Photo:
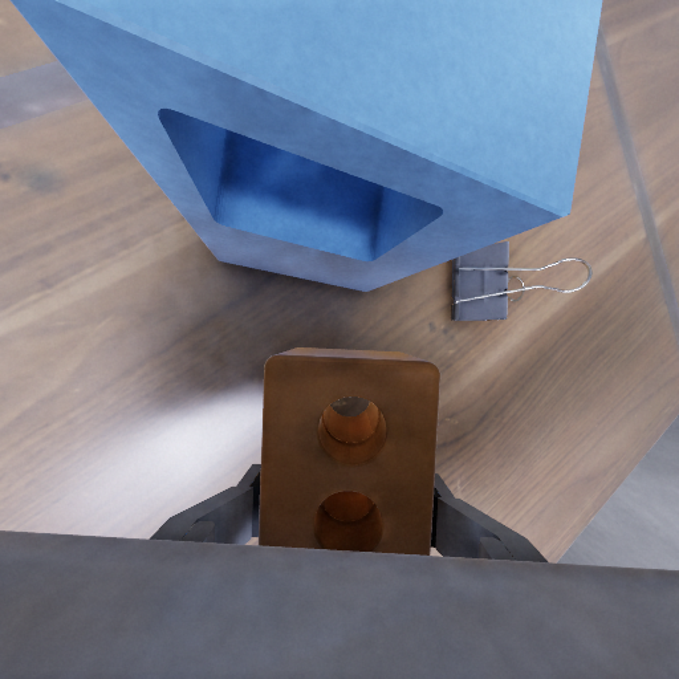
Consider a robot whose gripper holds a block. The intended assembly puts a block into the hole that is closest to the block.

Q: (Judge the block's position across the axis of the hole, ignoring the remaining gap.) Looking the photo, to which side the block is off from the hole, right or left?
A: Right
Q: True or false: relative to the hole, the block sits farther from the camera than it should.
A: True
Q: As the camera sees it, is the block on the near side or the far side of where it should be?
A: the far side
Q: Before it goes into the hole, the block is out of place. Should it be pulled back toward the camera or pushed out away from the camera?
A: Pulled back
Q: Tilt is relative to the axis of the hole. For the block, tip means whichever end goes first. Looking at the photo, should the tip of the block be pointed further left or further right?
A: It should be pointed further right.
